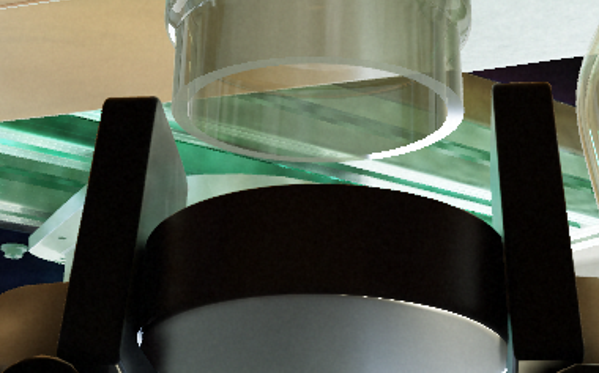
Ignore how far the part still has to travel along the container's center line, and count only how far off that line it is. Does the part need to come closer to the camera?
No.

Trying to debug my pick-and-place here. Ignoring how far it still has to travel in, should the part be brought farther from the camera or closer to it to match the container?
Farther

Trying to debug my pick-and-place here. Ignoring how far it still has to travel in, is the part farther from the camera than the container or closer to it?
Closer

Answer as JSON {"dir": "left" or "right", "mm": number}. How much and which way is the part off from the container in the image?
{"dir": "right", "mm": 1.3}

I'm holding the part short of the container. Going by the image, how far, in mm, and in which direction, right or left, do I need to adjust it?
1.3 mm, left

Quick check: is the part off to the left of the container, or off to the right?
It's off to the right.

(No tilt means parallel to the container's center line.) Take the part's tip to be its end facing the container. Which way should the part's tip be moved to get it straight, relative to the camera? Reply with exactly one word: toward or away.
toward
